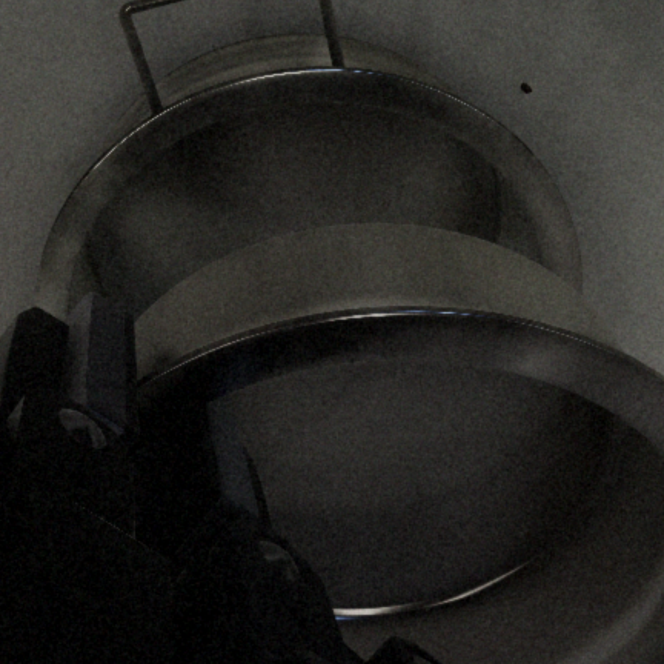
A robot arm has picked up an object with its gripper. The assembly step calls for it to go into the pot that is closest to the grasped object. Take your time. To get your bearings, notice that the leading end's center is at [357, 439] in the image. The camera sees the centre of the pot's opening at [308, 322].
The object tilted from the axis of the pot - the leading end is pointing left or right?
Right
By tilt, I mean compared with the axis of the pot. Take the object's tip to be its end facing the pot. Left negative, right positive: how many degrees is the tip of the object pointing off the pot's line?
3°
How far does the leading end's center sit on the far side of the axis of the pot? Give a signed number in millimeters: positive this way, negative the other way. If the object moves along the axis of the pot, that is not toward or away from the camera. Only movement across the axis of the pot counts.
4.3
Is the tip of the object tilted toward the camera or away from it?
toward
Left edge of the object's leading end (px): [102, 474]
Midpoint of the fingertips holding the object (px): [117, 387]
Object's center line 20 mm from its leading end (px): [372, 542]
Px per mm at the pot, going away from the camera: 4.5
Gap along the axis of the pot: 26.7 mm
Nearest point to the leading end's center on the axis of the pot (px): [326, 423]
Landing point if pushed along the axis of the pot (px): [335, 337]
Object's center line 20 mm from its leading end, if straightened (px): [378, 537]
